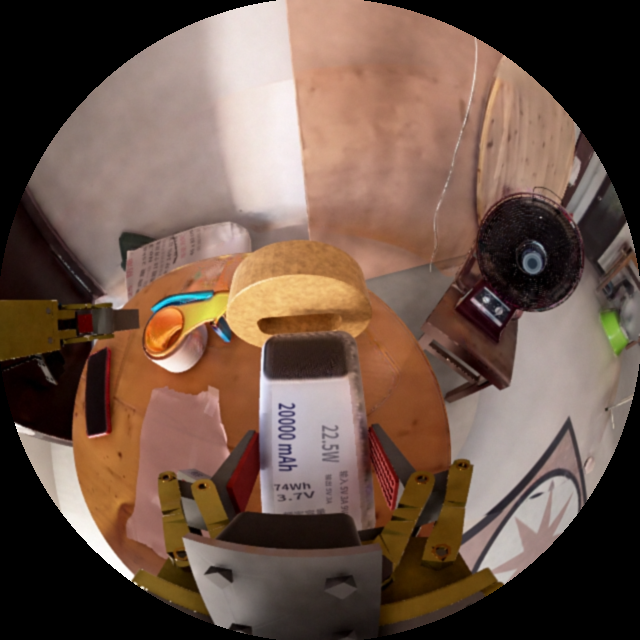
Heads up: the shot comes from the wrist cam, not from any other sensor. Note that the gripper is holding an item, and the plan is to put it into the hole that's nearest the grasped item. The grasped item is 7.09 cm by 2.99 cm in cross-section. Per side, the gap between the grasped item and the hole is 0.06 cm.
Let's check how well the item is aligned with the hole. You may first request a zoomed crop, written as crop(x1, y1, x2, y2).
crop(140, 230, 480, 570)
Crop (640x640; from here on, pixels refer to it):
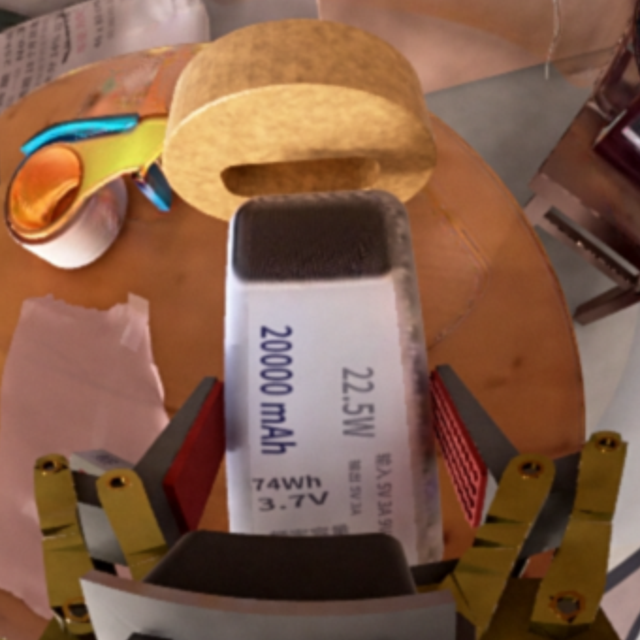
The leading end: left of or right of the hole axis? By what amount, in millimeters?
right, 8 mm
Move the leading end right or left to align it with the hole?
left
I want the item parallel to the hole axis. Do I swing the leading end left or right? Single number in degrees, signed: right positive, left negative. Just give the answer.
-1
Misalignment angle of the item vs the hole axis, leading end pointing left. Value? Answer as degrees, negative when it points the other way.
-1
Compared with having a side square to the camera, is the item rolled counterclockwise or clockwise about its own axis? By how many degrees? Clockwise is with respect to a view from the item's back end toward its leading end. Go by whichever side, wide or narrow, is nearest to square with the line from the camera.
counterclockwise, 2°
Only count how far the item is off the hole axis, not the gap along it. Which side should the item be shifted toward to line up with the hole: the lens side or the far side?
the far side
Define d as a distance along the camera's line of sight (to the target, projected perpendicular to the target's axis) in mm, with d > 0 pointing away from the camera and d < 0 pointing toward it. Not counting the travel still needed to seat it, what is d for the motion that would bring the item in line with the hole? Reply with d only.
11
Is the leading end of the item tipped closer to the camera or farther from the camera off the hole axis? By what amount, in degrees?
farther, 1°
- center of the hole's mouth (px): [300, 178]
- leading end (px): [318, 202]
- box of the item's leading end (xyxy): [248, 185, 387, 216]
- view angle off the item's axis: 63°
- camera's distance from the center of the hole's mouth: 19.1 cm
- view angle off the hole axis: 60°
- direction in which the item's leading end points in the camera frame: [-0.06, -0.85, 0.52]
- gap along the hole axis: 18 mm
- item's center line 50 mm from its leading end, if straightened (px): [325, 322]
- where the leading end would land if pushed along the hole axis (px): [316, 165]
